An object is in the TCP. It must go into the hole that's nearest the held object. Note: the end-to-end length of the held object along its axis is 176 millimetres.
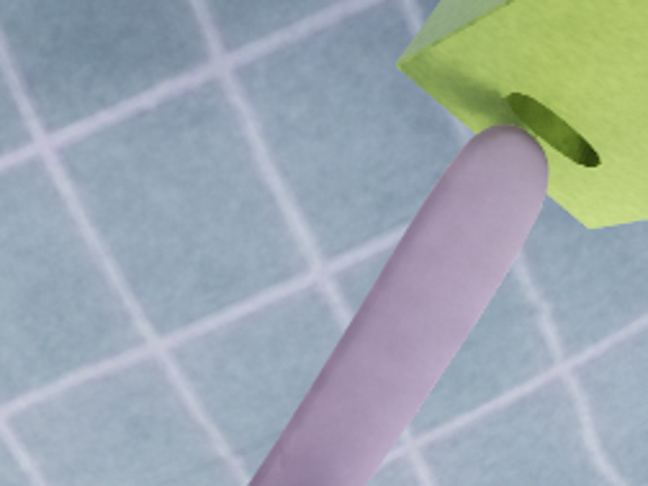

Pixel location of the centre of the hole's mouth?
(554,131)

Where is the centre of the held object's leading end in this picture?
(528,134)

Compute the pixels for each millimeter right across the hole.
6.5

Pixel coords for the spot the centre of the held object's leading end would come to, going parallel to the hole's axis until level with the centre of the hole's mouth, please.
(536,121)

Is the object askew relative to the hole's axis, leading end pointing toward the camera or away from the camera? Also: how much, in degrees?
0°

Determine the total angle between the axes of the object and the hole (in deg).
1°
